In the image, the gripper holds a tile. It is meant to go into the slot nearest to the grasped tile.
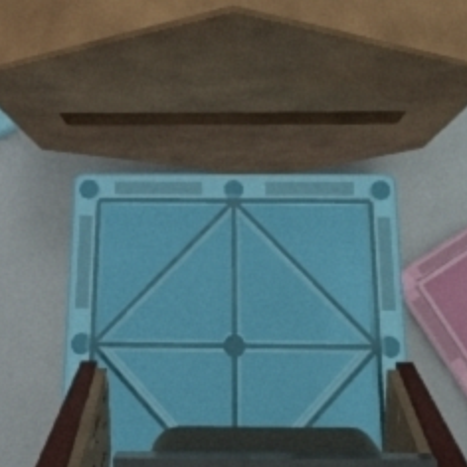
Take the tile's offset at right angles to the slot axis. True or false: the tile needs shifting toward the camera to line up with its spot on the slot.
True
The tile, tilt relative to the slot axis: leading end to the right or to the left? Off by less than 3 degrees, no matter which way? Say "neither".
neither
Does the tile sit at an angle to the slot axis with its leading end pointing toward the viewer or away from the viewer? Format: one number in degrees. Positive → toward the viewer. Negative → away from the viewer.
+5
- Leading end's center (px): (233, 175)
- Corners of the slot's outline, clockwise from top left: (57, 112), (407, 111), (396, 124), (67, 125)
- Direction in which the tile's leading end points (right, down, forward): [0.01, -0.96, 0.27]
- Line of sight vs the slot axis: 74 degrees
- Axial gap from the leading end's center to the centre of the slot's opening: 0.012 m
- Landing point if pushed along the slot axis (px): (233, 124)
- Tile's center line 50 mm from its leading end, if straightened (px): (236, 409)
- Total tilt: 5 degrees
